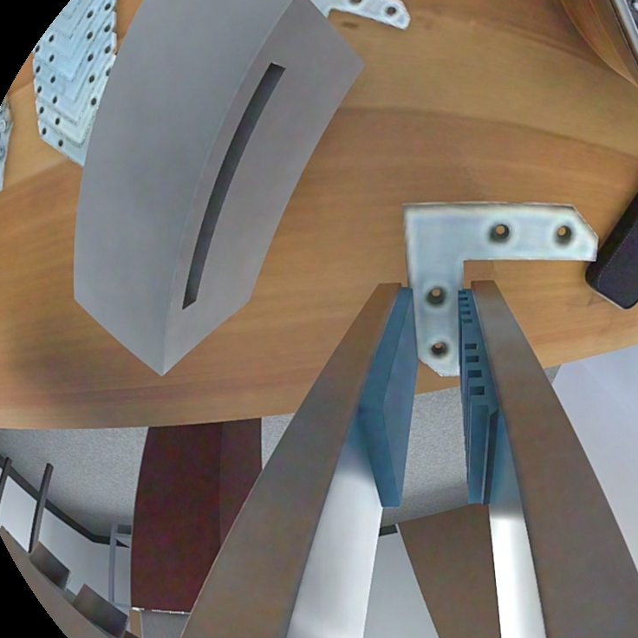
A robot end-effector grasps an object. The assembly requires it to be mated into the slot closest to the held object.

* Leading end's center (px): [402, 204]
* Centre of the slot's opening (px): [218, 196]
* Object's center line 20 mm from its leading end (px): [467, 263]
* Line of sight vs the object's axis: 89.7°
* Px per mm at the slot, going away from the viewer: 2.6
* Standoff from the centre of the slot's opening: 31.2 mm
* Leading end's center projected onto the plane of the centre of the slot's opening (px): [288, 140]
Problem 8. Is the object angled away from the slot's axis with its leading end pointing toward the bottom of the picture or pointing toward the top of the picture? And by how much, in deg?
9.7° up
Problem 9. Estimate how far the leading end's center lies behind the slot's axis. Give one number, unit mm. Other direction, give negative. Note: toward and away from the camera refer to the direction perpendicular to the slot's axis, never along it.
15.6
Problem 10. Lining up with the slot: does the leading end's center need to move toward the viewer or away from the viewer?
Toward
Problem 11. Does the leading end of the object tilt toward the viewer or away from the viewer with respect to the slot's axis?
Toward
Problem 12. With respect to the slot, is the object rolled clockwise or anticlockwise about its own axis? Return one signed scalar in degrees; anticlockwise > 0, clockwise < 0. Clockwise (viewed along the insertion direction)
1.3
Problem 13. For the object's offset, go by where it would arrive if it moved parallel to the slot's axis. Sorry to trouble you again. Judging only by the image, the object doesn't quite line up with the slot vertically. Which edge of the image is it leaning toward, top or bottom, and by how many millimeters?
Top, 17.0 mm
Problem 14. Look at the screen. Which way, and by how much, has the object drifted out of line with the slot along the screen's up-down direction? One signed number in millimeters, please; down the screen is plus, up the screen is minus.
-17.0 mm
